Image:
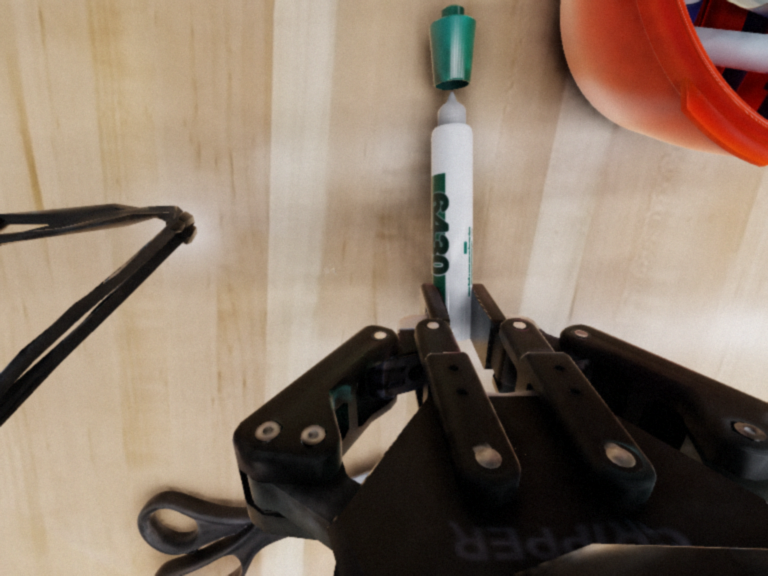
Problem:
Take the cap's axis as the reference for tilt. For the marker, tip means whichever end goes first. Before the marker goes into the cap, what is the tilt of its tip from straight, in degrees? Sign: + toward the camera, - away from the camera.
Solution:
-8°
